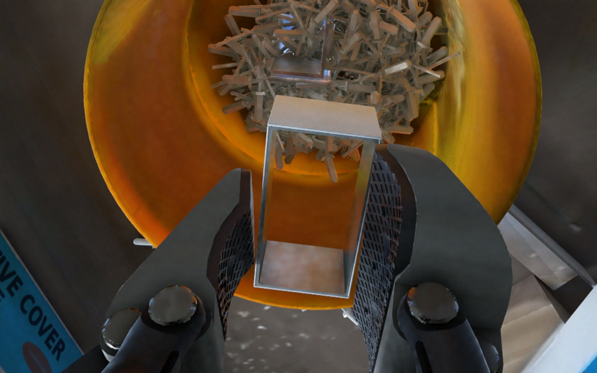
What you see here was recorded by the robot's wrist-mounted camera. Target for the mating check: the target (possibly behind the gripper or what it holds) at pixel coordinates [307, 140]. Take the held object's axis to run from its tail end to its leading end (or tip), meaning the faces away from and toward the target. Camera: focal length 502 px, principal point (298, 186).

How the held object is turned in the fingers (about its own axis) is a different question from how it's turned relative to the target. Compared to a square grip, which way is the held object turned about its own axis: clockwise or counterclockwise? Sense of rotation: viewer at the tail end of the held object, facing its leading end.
clockwise

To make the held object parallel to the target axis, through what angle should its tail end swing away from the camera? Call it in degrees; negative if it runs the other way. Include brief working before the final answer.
If it were straight, the held object would be seen about 28° from end-on
It's seen about 28° from end-on
Its tail end leans 28 - 28 = 0°
So: 0

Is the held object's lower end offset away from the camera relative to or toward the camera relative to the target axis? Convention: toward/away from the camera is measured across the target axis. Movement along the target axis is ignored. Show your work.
Leading end at (314, 180), target at (307, 140)
Gap along the axis ≈ 1.2 mm
Pushed straight in, it lands at (314, 178)
Its miss has a component of 36.7 px away from the camera
Scale that way ≈ 3.34 px/mm
Offset = 36.7 / 3.34 = 11.0 mm
So: away

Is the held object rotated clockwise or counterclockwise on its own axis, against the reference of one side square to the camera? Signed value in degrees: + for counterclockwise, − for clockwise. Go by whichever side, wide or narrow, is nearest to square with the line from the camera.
-4

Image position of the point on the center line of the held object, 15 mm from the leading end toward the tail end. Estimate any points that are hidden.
(312, 208)

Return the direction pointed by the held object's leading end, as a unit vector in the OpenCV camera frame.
[0.05, -0.47, 0.88]

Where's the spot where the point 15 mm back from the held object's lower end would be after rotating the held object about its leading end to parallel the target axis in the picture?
(312, 208)
